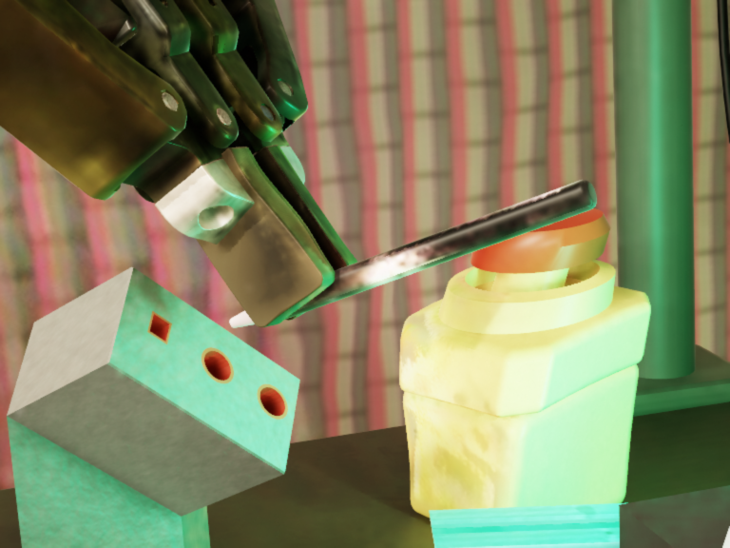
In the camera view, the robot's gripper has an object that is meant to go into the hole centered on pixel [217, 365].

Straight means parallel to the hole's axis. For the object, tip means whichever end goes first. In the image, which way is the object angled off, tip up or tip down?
Tip up
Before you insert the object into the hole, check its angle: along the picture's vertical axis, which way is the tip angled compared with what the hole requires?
Up
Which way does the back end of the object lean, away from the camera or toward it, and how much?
Away from the camera, 12 degrees.
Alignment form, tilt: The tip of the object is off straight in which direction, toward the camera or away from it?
The tip is off straight by 12° toward the camera.
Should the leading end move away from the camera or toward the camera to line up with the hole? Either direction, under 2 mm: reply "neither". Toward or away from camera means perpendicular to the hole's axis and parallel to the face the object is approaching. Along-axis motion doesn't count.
Away
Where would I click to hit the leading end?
(231, 323)
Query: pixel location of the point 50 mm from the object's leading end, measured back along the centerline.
(412, 259)
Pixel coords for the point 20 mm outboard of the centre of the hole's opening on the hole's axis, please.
(273, 338)
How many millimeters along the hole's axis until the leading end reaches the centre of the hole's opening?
13 mm
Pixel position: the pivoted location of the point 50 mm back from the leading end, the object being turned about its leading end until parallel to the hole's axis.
(383, 246)
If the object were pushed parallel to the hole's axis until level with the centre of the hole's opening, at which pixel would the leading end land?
(196, 341)
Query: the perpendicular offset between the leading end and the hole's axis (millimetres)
8 mm
